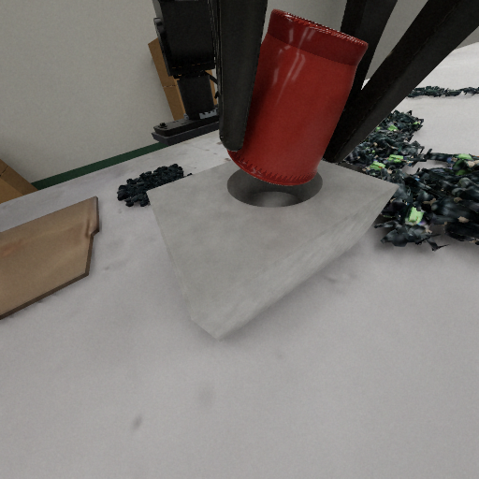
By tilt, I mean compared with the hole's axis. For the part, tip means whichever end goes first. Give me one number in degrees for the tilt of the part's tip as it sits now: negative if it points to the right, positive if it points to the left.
+18.6°
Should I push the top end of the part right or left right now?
Left
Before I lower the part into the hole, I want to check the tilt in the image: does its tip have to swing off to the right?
Yes
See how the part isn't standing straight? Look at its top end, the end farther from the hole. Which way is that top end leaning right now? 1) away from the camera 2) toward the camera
2
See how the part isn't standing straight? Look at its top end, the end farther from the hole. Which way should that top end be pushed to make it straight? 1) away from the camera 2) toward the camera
1
